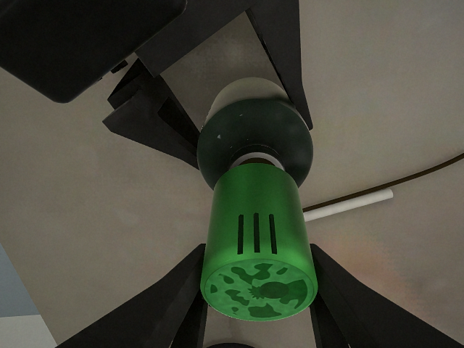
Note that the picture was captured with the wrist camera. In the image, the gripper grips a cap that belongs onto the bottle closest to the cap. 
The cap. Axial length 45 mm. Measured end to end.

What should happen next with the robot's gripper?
Tilt the cap's back end 11.4° toward the viewer, pivoting on its leading end. Shift the cap 0.9 mm to the right and 5.5 mm toward the viewer. Then push it straight on.

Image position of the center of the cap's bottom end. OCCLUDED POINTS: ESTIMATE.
(255, 197)

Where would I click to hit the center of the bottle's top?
(256, 180)

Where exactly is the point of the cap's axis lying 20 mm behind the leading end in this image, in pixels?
(256, 232)

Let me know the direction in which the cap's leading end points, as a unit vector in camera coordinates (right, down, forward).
[0.04, -0.60, 0.80]

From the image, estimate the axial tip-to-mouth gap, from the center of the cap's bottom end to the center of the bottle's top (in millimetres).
5.4 mm

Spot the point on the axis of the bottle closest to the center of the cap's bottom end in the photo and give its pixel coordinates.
(256, 185)

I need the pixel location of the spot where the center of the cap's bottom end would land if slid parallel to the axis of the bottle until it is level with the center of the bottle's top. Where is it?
(255, 191)

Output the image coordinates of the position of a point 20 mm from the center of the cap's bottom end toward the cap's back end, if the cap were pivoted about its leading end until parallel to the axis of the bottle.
(257, 224)
